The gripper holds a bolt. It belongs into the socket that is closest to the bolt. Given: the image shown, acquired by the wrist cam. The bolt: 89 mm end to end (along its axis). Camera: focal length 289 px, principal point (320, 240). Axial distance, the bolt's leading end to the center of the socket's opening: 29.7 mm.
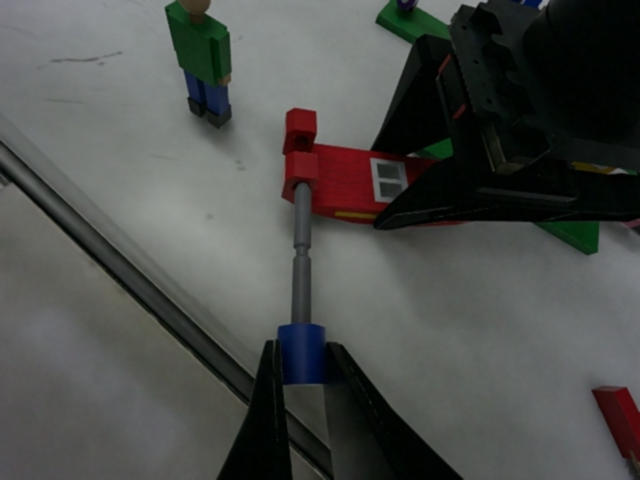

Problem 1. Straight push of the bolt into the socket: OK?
Not yet. Tilt the bolt's tail end 7° away from the camera, pivoting on its leading end. Shift the bolt 0.8 mm left and 3.5 mm away from the camera. Then slide it straight in.
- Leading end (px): (303, 185)
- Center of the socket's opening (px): (301, 142)
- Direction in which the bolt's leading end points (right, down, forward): [-0.02, -0.88, 0.47]
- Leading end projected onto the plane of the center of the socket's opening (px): (302, 137)
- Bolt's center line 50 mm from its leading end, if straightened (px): (303, 284)
